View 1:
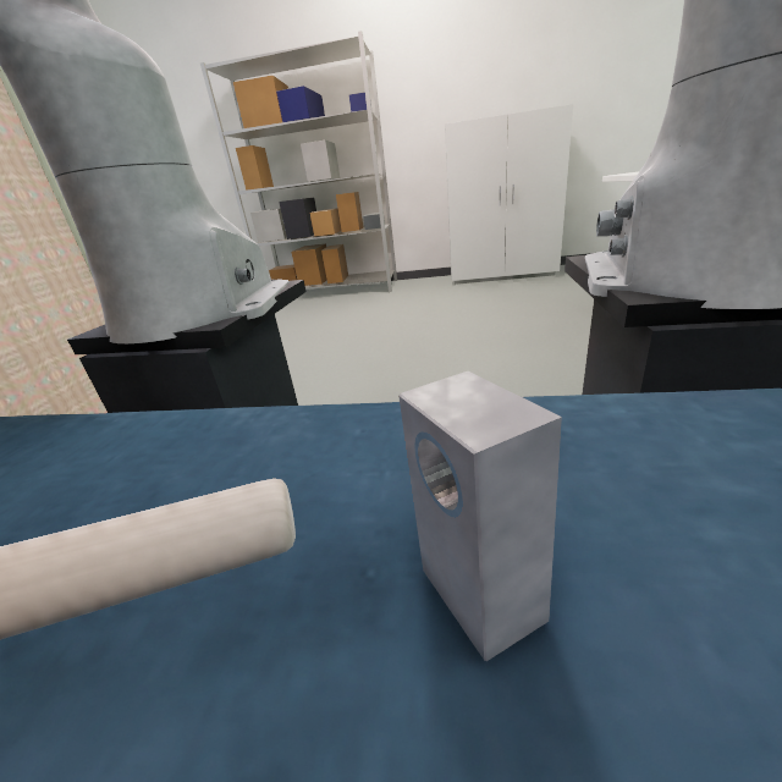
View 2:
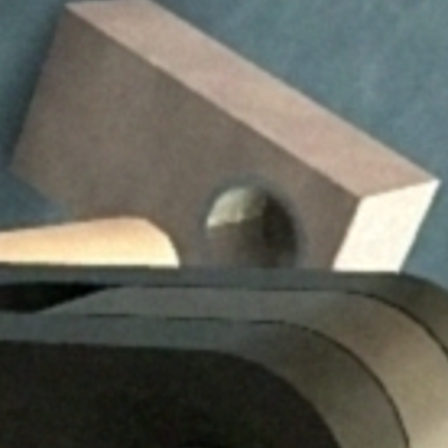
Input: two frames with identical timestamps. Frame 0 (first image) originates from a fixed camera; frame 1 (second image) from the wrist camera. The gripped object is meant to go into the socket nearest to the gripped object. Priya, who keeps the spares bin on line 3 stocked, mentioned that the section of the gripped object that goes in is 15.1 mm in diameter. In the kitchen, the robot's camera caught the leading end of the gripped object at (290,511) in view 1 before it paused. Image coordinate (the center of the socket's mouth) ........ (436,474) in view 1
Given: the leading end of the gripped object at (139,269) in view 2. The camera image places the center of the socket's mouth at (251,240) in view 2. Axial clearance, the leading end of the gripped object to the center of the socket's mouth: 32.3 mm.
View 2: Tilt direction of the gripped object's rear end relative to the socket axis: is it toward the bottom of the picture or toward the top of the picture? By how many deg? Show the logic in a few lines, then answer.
Leading end at (139,269)
10 mm back along its center line: (99,274)
If it were straight, that would be at (92,280)
The difference has a component of 4.9 px toward the top of the picture
At about 7.53 px/mm, that's 4.9 / 7.53 = 0.7 mm
Its rear end leans asin(0.7 / 10) = 4° that way, so its leading end points toward the bottom of the picture
So: 4° up
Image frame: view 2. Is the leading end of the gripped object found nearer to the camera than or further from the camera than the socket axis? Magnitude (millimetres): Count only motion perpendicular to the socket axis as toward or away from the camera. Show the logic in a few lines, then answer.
View 2: leading end at (139,269), socket at (251,240)
View 1: leading end at (290,511), socket at (436,474)
Let g be the gap along the axis, d the offset away from view 2's camera, and s the offset downward in view 2
s ≈ 0.0 mm
In view 2 it looks 15.7 mm out along the axis: 0.6 g + 0.8 d = 15.7
In view 1 it looks 30.1 mm out along the axis: 0.93 g - 0.01 d - 0.37 s = 30.1
Solving: g = 32.3 mm, d = -4.6 mm
So: 4.6 mm nearer
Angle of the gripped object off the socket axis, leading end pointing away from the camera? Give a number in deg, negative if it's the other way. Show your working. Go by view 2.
Leading end at (139,269)
10 mm back along its center line: (99,274)
If it were straight, that would be at (92,280)
The difference has a component of 7.8 px nearer to the camera
At about 5.61 px/mm, that's 7.8 / 5.61 = 1.4 mm
Its rear end leans asin(1.4 / 10) = 8° that way, so its leading end points further from the camera
So: +8
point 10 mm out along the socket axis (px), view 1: (397,490)
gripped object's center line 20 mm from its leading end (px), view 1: (184,538)
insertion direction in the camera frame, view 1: [0.90, -0.29, 0.33]
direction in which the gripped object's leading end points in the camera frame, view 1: [0.95, -0.19, 0.24]
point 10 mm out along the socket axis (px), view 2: (211,250)
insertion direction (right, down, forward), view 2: [0.70, -0.12, 0.70]
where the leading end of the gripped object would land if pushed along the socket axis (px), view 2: (274,235)
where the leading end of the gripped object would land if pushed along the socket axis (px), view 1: (428,455)
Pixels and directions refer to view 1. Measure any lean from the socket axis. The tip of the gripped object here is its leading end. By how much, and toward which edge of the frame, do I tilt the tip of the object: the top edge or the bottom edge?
8° toward the top edge
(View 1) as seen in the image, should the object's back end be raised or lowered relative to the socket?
it should be lowered.
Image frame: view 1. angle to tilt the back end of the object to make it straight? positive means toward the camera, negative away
+4°
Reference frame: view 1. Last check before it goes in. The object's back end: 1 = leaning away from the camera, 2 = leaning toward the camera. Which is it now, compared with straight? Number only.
1
